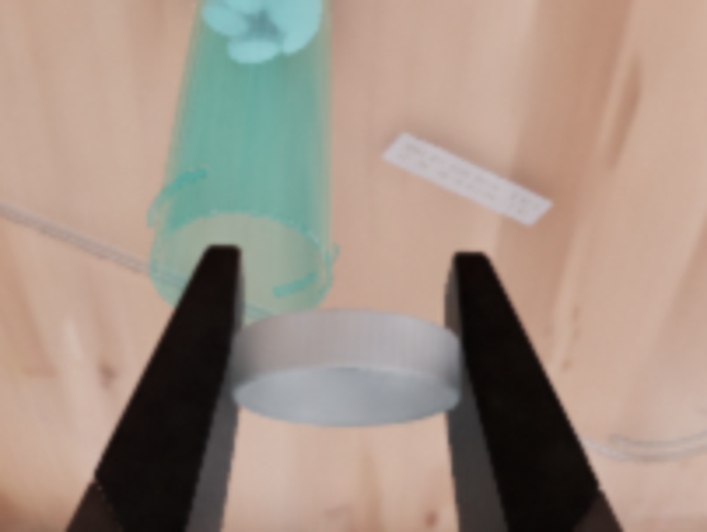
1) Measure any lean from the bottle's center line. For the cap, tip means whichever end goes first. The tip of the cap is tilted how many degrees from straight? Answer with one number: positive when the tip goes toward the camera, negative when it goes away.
+19°
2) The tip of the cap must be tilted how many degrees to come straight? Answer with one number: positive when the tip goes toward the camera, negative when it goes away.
-19°
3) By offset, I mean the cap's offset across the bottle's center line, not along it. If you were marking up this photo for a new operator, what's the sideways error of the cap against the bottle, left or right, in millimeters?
Right, 12.9 mm
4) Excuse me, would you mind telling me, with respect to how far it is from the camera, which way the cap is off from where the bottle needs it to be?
Too near the camera
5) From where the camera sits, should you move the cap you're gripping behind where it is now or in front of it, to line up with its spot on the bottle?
Behind
